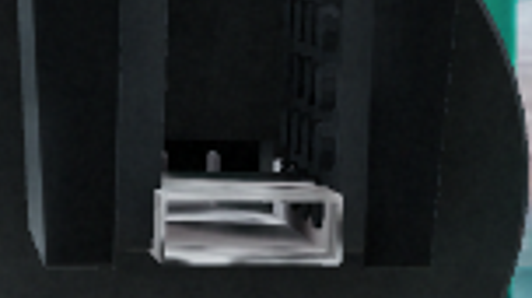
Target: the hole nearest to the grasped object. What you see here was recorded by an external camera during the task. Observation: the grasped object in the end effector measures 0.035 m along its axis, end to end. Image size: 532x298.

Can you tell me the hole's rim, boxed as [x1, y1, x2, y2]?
[107, 138, 274, 211]
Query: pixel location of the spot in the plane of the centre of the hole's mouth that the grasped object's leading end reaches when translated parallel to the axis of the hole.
(184, 175)
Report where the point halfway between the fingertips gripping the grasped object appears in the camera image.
(222, 201)
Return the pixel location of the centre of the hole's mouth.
(191, 175)
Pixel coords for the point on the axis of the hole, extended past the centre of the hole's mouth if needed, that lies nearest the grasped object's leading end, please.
(191, 177)
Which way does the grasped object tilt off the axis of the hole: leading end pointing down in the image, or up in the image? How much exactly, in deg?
up, 1°
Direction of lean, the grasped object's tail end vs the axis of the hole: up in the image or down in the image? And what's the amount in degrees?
down, 1°
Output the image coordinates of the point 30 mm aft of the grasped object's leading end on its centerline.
(240, 222)
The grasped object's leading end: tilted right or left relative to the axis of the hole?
left
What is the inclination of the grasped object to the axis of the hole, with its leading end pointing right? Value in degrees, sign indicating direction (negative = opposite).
-6
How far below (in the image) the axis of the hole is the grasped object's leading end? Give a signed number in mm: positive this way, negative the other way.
0
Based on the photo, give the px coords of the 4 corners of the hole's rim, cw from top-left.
(109, 138), (274, 141), (272, 211), (107, 209)
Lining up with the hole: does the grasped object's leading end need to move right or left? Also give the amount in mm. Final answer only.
right, 1 mm
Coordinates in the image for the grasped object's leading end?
(185, 177)
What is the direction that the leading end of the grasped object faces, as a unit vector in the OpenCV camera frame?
[-0.20, -0.03, 0.98]
